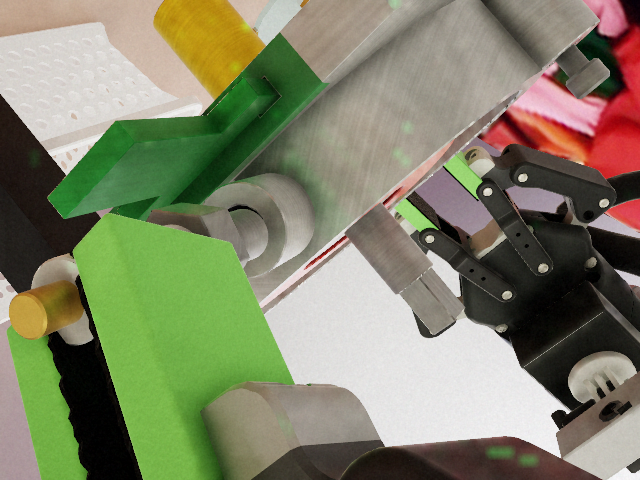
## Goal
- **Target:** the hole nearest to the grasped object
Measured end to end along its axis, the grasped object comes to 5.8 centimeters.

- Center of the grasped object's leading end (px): [246, 233]
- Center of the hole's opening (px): [241, 230]
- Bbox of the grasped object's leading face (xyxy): [223, 208, 269, 259]
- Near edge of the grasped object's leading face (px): [267, 226]
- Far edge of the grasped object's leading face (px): [225, 241]
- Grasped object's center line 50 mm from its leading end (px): [70, 300]
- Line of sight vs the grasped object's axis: 30°
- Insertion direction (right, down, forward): [0.33, -0.17, 0.93]
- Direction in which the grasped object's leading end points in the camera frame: [0.37, -0.18, 0.91]
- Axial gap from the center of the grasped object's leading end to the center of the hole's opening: 5.4 mm
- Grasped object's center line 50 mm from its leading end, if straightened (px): [83, 295]
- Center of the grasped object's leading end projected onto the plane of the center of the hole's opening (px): [257, 229]
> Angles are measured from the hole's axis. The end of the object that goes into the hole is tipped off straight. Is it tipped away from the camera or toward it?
toward
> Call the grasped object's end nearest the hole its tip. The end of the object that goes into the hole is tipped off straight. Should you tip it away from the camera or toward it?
away
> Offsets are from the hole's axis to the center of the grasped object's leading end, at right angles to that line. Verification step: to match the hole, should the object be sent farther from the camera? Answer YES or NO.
YES
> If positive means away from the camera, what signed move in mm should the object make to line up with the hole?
+3.5 mm
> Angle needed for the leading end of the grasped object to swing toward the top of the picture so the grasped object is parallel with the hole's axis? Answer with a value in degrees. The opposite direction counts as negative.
0
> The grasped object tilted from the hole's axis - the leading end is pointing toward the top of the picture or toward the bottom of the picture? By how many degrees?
0°
